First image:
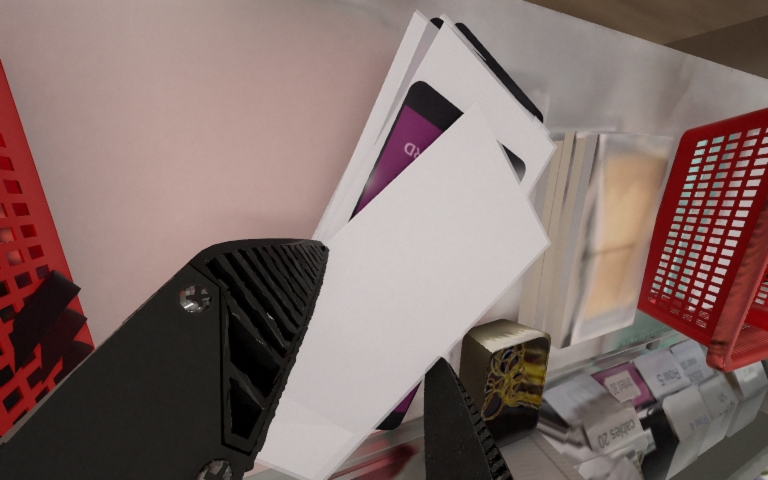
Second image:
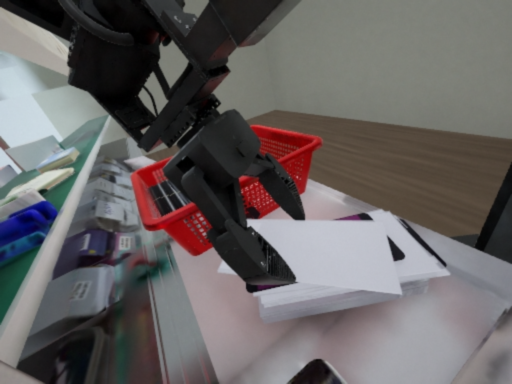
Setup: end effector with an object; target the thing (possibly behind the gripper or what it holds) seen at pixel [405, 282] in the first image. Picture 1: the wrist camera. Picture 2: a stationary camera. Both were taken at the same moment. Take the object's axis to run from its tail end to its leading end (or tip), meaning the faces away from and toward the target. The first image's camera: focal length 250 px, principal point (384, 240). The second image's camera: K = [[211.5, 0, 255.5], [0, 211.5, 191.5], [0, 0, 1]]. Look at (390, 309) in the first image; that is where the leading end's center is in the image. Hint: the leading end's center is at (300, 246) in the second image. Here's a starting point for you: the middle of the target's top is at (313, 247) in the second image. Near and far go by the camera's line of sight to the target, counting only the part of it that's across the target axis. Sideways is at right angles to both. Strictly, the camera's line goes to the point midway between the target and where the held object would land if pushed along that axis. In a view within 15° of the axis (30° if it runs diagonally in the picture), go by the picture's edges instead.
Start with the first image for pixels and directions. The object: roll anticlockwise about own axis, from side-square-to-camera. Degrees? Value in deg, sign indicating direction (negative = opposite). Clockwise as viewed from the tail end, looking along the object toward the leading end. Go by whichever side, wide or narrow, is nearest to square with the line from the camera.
8
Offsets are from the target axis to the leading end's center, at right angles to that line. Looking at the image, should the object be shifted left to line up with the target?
No
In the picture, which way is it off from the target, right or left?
left
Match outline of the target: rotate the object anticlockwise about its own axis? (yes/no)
yes
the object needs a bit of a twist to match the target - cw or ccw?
ccw
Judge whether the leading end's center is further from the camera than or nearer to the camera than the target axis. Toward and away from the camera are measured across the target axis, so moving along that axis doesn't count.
further
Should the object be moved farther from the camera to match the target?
No
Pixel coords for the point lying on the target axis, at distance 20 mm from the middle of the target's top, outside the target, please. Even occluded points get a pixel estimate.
(426, 300)
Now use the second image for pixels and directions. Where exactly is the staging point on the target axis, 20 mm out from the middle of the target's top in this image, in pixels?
(312, 234)
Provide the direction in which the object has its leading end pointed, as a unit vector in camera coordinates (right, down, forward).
[0.23, 0.82, 0.52]
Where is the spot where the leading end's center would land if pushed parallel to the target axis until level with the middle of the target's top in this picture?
(301, 248)
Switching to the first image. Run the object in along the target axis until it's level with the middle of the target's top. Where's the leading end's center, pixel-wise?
(388, 306)
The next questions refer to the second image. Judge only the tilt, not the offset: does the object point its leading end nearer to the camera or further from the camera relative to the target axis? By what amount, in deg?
further, 1°
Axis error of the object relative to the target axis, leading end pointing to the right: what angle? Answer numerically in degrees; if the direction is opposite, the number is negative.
1
